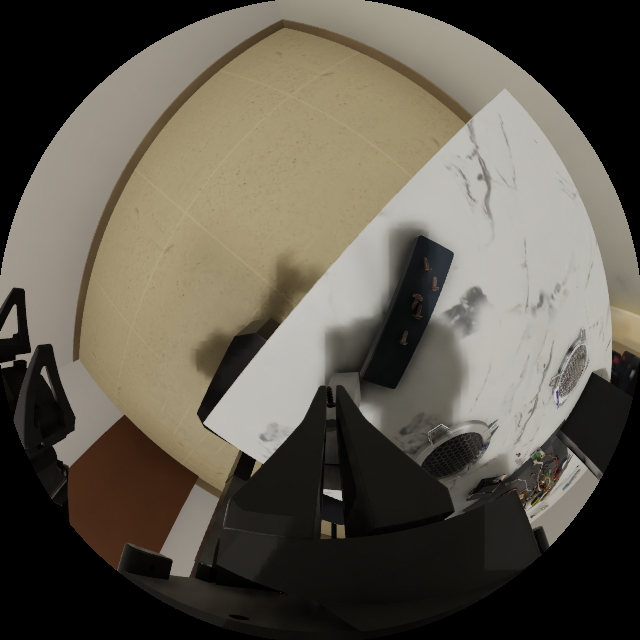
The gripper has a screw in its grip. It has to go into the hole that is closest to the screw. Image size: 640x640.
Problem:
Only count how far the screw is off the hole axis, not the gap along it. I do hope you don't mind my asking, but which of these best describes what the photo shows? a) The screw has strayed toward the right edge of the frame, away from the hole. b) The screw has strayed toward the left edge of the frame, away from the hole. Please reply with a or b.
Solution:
a

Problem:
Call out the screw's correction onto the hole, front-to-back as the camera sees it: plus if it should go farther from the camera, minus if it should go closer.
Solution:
+7.2 mm

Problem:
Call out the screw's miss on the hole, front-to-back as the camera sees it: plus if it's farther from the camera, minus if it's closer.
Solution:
-7.2 mm

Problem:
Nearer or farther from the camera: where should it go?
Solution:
farther

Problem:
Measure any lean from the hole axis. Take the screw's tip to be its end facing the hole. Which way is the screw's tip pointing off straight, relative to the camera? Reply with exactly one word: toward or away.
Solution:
toward

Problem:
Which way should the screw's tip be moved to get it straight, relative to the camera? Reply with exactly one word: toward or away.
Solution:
away

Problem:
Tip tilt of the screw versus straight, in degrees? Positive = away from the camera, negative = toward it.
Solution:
-20°
